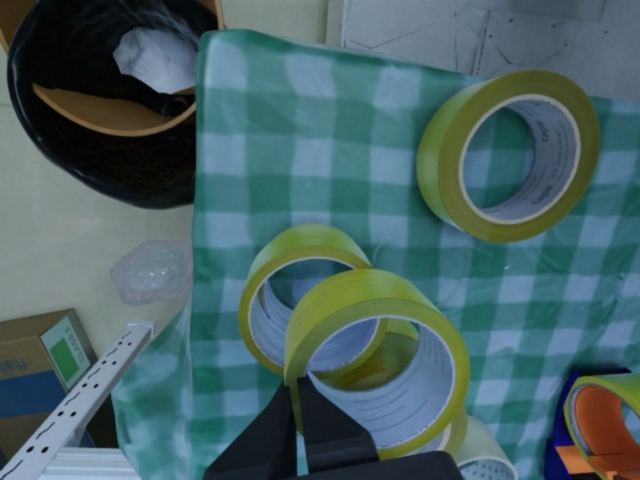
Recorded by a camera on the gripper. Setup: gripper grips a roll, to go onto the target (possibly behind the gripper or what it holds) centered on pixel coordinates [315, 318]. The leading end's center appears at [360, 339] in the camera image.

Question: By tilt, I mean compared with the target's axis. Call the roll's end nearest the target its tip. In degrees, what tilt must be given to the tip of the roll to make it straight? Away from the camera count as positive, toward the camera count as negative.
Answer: -3°

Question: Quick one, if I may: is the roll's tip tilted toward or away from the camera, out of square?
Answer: Away

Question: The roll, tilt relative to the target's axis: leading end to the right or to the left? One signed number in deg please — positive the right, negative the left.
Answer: -1

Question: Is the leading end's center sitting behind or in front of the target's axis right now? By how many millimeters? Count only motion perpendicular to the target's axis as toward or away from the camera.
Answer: 20.5 mm behind

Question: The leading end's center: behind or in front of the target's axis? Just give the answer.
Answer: Behind
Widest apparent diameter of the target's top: 153 px
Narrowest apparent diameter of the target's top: 134 px
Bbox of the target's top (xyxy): [237, 246, 389, 381]
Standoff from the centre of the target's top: 2.5 mm
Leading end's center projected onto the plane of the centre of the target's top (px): [360, 337]
